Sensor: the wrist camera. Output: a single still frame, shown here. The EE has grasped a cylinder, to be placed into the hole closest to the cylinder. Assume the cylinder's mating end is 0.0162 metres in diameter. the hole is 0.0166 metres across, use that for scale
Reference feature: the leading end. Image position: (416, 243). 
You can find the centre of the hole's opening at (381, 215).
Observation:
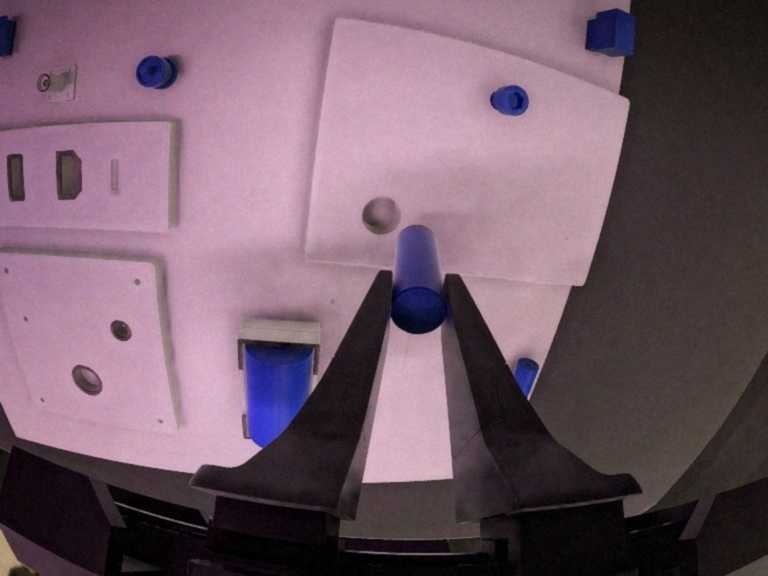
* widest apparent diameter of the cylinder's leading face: 41 px
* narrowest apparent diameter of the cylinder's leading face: 38 px
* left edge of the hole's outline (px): (362, 216)
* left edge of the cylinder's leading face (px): (395, 242)
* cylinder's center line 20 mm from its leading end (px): (416, 265)
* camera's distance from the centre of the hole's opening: 17.2 cm
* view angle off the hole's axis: 16°
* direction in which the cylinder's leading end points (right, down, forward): [0.07, -0.49, 0.87]
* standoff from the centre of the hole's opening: 20 mm
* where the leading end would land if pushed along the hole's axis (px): (406, 229)

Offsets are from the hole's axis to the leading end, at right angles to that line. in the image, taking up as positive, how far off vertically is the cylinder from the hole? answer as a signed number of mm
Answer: -7 mm

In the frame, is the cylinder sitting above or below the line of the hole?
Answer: Below

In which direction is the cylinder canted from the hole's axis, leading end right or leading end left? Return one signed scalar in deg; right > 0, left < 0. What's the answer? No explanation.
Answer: 13

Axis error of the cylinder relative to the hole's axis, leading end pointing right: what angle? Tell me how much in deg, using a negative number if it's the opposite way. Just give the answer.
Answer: 13

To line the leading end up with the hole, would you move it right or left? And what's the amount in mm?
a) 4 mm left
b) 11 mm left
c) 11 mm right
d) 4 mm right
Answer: b

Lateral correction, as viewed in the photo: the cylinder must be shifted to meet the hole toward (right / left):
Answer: Left

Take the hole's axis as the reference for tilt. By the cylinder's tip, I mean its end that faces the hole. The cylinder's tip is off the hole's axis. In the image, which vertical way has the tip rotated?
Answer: Up

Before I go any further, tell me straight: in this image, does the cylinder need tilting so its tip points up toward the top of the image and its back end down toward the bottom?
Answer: No
